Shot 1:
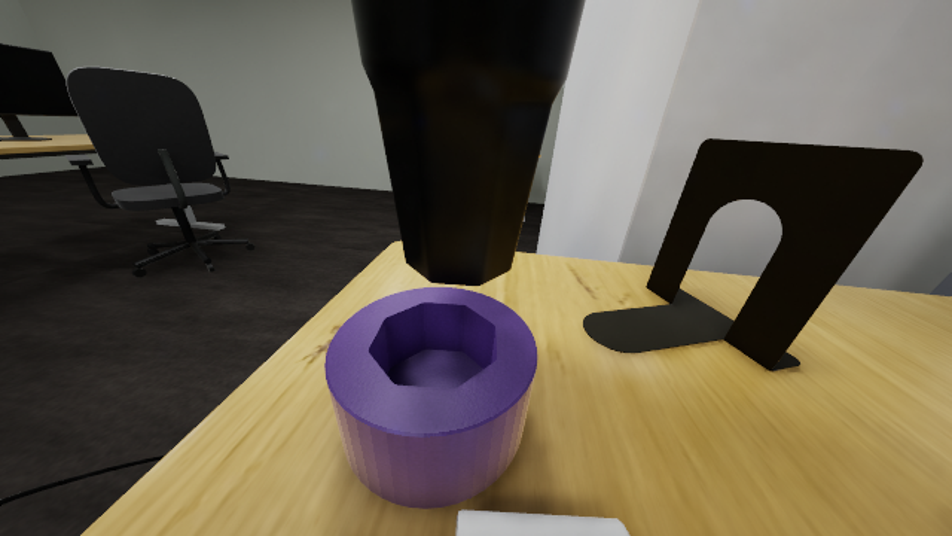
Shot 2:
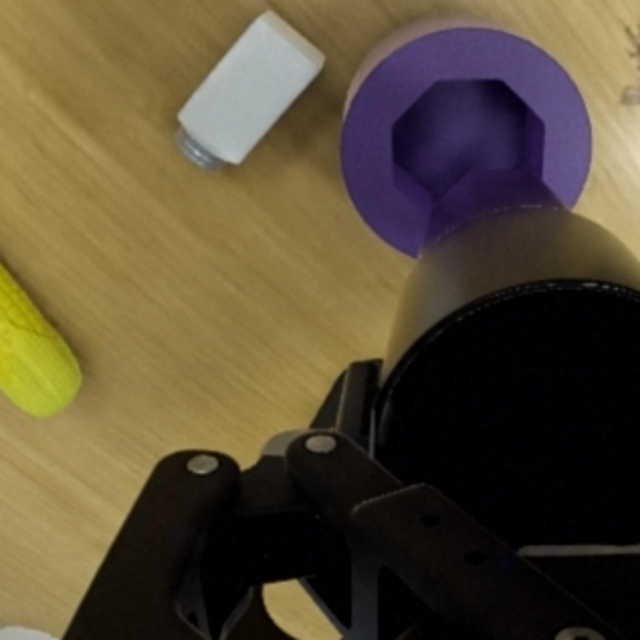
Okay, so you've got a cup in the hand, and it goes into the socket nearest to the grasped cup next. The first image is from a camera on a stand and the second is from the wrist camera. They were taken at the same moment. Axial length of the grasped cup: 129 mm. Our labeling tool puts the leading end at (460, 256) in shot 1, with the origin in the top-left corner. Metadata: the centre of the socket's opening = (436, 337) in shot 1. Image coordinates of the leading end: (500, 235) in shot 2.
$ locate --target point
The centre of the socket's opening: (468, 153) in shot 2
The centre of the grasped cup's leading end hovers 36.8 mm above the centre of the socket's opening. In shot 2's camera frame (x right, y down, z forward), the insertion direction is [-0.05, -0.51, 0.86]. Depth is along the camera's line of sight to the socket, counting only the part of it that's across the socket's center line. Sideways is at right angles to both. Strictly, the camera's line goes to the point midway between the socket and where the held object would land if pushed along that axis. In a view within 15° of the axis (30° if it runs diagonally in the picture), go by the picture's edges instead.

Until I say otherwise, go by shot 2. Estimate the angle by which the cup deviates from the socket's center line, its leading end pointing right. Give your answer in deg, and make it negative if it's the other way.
2

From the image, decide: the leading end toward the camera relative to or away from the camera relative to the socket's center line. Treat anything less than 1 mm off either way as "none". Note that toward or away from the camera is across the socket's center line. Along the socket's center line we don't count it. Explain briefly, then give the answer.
Shot 2: leading end at (500, 235), socket at (468, 153)
Shot 1: leading end at (460, 256), socket at (436, 337)
Let g be the gap along the axis, d the offset away from shot 2's camera, and s the offset to the right in shot 2
s ≈ -1.1 mm
In shot 2 it looks 31.5 mm out along the axis: 0.32 g + 0.95 d + 0.01 s = 31.5
In shot 1 it looks 39.0 mm out along the axis: 0.76 g + 0.56 d + 0.34 s = 39.0
Solving: g = 36.4 mm, d = 20.9 mm
=> Away

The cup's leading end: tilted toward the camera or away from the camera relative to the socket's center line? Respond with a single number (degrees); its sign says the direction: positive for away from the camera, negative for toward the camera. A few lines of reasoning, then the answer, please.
If it were straight, the cup would be seen about 25° from end-on
It's seen about 20° from end-on
Its back end leans 25 - 20 = 5° toward the camera, so its leading end points away from the camera
=> 5
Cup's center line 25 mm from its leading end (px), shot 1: (461, 209)
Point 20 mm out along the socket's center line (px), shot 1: (436, 304)
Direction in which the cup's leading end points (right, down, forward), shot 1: [-0.06, 0.84, 0.54]
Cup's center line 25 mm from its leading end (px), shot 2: (507, 261)
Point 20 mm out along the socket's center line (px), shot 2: (475, 169)
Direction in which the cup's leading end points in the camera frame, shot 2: [0.02, -0.45, 0.89]
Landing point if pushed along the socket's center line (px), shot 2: (485, 199)
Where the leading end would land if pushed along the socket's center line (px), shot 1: (457, 316)
